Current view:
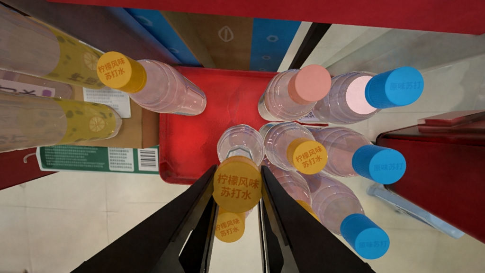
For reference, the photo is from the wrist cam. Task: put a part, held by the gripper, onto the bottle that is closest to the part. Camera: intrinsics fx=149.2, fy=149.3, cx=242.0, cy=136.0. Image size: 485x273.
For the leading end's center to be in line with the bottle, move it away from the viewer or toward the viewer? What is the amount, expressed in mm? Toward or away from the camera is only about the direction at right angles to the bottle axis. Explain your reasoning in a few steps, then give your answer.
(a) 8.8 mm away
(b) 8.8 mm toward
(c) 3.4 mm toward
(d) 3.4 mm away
Leading end at (238, 178), bottle at (239, 161)
Gap along the axis ≈ 29.0 mm
Pushed straight on, it lands at (239, 165)
Its miss has a component of 3.8 px away from the viewer
Scale that way ≈ 1.11 px/mm
Offset = 3.8 / 1.11 = 3.4 mm
So: c
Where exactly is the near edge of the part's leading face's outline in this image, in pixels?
(241, 155)
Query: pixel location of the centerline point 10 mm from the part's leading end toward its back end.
(237, 182)
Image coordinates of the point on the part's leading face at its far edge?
(235, 200)
